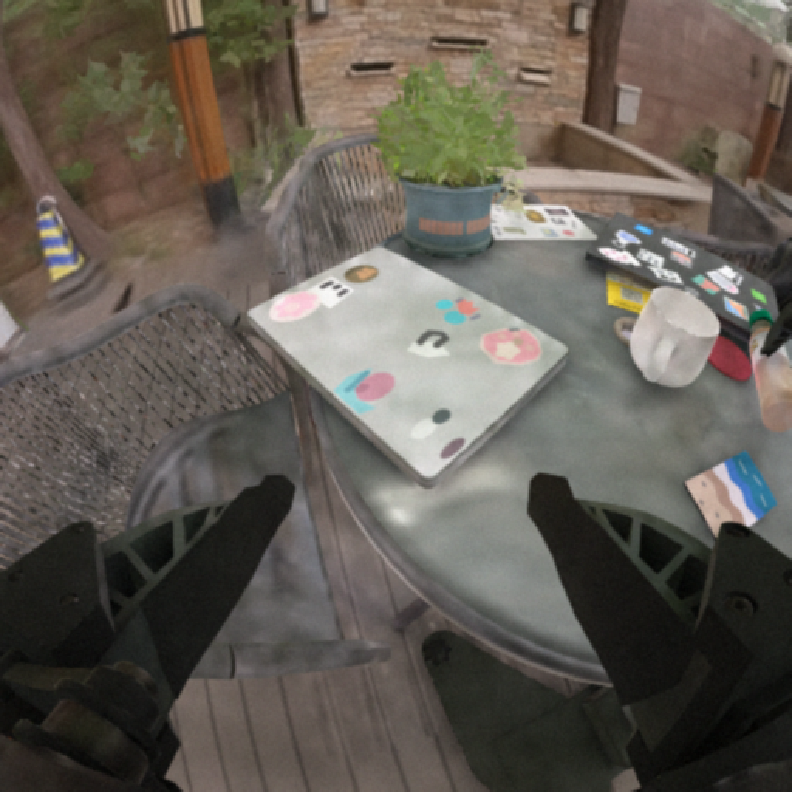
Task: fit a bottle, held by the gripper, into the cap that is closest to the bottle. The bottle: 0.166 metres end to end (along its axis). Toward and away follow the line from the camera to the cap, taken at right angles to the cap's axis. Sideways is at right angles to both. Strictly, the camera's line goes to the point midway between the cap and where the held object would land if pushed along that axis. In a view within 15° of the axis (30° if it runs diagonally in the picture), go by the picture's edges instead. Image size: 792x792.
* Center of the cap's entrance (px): (762, 327)
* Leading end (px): (761, 330)
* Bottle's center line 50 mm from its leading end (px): (768, 352)
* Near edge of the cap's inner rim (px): (760, 319)

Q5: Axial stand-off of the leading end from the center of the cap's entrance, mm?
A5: Can't tell exactly at this size: about 0 to 21 mm. A closer look would settle it.
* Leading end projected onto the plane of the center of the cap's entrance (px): (760, 324)

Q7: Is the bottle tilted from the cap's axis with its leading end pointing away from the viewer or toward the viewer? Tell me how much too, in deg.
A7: Away, 8°

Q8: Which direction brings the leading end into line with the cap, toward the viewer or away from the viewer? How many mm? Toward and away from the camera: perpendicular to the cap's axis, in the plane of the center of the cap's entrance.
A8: Hard to tell from this view: somewhere between 1.0 mm toward and 12.0 mm away. A closer look or another angle would help.

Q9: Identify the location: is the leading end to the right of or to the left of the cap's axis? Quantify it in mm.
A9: Hard to tell from this view: probably between 8.0 mm left and 3.0 mm right. A closer look or another angle would help.
